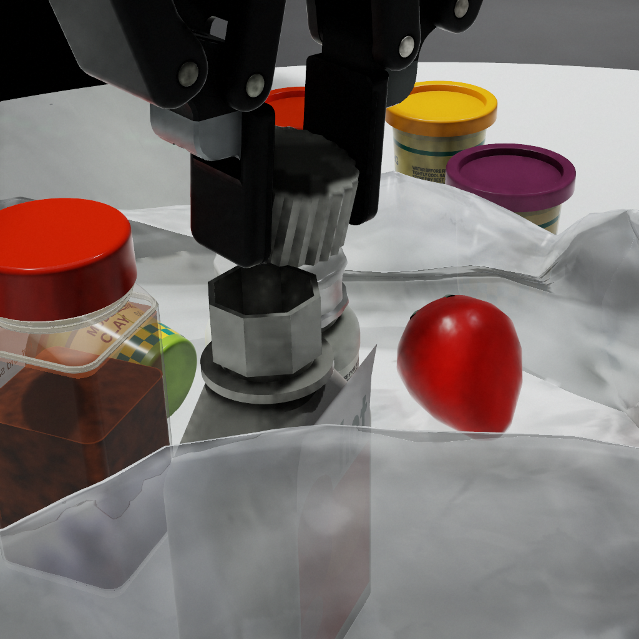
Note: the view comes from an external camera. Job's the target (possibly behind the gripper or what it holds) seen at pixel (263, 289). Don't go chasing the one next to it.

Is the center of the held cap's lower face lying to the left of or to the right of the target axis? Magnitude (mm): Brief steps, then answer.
Bottom at (277, 226), target at (263, 289)
Gap along the axis ≈ 8.4 mm
Pushed straight on, it lands at (278, 257)
Its miss has a component of 16.3 px to the right
Scale that way ≈ 4.2 px/mm
Offset = 16.3 / 4.2 = 3.9 mm
So: right, 3.9 mm
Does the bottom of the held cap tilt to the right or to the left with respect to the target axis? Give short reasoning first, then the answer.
Bottom at (277, 226)
10 mm back along its center line: (284, 191)
If it were straight, that would be at (276, 188)
The difference has a component of 8.7 px to the right
At about 4.24 px/mm, that's 8.7 / 4.24 = 2.1 mm
Its upper end leans asin(2.1 / 10) = 12° that way, so its bottom points to the left
So: left
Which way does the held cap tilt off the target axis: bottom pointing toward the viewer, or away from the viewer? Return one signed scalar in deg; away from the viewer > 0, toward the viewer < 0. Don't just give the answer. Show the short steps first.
Bottom at (277, 226)
10 mm back along its center line: (284, 191)
If it were straight, that would be at (276, 188)
The difference has a component of 2.3 px toward the viewer
At about 1.79 px/mm, that's 2.3 / 1.79 = 1.3 mm
Its upper end leans asin(1.3 / 10) = 7° that way, so its bottom points away from the viewer
So: 7
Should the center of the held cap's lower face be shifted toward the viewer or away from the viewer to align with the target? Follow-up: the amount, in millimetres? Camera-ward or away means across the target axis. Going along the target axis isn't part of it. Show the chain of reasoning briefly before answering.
Bottom at (277, 226), target at (263, 289)
Gap along the axis ≈ 8.4 mm
Pushed straight on, it lands at (278, 257)
Its miss has a component of 31.2 px away from the viewer
Scale that way ≈ 2.01 px/mm
Offset = 31.2 / 2.01 = 15.5 mm
So: toward, 15.5 mm
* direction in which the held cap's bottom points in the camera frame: [-0.19, 0.78, 0.60]
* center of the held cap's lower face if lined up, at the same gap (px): (262, 257)
